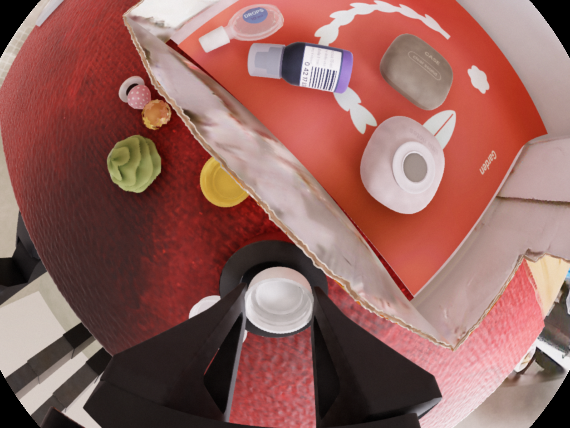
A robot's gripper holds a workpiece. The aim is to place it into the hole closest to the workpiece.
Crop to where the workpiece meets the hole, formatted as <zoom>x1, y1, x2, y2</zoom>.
<zoom>190, 200, 330, 340</zoom>
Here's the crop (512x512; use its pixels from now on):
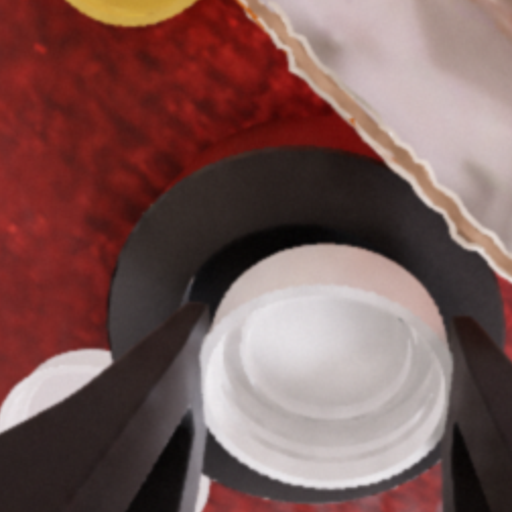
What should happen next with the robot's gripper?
Tilt the workpiece's rear end 9 deg toward the camera, pivoting on its leading end. Move the workpiece 0.004 m left and 0.003 m away from the camera. Then guide it straight in.
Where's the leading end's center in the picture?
(329, 339)
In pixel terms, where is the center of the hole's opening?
(302, 344)
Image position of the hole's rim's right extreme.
(429, 359)
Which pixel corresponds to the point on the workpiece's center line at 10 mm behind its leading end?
(326, 380)
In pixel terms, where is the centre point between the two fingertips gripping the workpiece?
(328, 345)
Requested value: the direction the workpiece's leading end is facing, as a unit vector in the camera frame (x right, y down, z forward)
[0.02, -0.24, 0.97]
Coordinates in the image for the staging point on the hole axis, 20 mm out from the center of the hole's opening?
(291, 410)
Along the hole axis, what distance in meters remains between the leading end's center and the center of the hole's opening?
0.003 m
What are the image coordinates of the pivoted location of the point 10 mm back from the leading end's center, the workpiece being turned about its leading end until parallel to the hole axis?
(326, 370)
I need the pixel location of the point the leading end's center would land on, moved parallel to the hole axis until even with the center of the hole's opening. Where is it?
(330, 331)
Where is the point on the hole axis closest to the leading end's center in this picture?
(301, 353)
